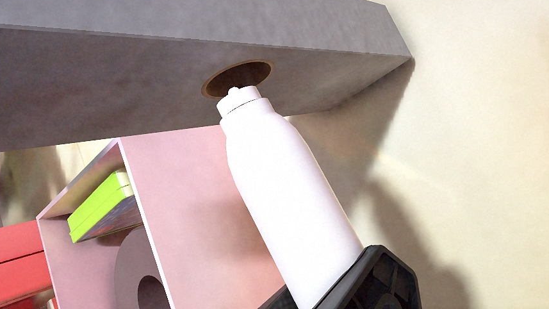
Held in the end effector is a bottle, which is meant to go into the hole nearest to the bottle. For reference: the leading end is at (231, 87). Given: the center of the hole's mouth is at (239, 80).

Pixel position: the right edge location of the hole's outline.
(271, 68)

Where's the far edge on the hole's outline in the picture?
(243, 91)

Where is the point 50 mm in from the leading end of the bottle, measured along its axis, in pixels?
(314, 245)

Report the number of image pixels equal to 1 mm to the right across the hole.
3.0

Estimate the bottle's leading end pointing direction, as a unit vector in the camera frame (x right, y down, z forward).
[-0.47, -0.87, 0.15]

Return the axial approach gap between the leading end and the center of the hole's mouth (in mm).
7.9 mm

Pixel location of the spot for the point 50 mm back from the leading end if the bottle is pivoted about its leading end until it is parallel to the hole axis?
(298, 255)

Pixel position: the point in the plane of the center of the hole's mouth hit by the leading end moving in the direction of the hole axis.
(222, 64)

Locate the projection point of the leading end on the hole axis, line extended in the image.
(247, 100)

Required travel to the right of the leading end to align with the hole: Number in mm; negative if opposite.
3.0

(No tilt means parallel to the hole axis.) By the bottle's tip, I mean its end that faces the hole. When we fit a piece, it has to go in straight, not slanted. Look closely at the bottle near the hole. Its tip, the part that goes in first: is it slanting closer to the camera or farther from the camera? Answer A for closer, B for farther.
A

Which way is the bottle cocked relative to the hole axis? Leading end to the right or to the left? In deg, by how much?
left, 6°

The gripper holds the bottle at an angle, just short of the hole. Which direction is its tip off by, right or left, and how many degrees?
Left, 6 degrees

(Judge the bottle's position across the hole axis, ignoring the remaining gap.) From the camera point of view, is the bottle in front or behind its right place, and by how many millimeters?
In front, 15.9 mm

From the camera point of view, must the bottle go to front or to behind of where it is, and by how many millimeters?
To behind, 15.9 mm
